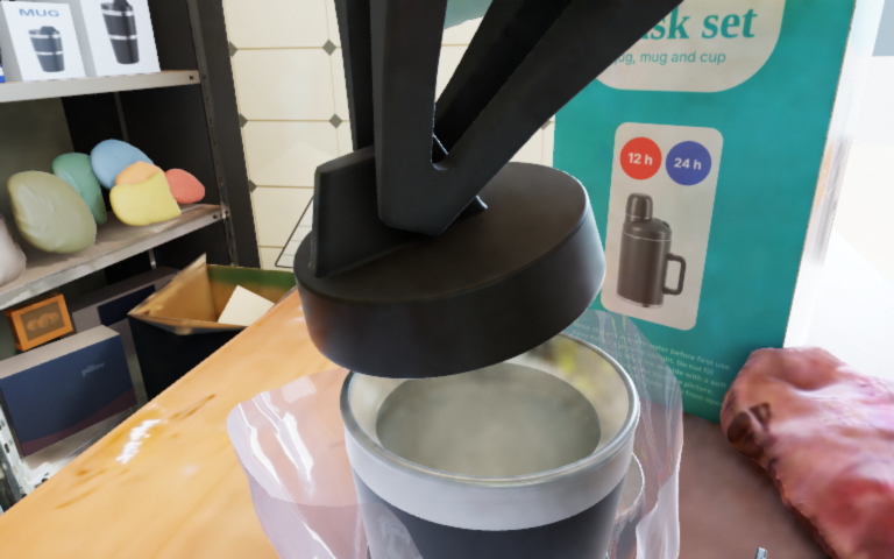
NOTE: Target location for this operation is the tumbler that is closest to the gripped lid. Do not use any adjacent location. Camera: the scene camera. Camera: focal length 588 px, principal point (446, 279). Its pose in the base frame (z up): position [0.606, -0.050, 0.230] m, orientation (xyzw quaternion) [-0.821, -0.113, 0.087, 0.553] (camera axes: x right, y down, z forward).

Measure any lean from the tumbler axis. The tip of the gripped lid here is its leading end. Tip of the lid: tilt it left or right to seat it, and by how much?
Left by 12°
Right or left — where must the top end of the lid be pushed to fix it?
It must be pushed to the right.
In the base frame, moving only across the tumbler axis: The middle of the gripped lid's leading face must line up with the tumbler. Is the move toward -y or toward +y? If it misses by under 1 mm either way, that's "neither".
-y
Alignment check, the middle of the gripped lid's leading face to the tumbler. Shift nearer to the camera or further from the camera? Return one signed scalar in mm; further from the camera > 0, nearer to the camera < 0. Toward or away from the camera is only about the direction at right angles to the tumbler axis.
-15
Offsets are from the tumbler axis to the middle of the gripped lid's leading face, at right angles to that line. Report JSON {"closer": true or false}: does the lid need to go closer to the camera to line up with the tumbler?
{"closer": true}
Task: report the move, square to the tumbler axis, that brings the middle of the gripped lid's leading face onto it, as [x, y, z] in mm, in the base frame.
[11.9, -12.9, 0.0]
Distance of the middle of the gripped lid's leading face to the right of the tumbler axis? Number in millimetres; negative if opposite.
-8
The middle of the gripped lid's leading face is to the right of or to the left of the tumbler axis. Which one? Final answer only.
Left
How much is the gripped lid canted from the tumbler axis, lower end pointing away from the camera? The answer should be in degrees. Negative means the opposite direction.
9
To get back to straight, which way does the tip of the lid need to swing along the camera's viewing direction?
Toward the camera
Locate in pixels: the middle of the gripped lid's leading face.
(452, 280)
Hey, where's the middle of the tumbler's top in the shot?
(486, 381)
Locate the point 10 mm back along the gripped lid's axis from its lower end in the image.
(443, 245)
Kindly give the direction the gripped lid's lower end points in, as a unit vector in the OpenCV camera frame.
[0.22, 0.84, 0.49]
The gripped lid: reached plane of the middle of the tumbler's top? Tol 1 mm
No
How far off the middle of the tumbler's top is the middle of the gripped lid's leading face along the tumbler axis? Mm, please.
20 mm
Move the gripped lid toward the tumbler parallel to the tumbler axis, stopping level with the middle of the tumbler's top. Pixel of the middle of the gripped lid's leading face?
(453, 350)
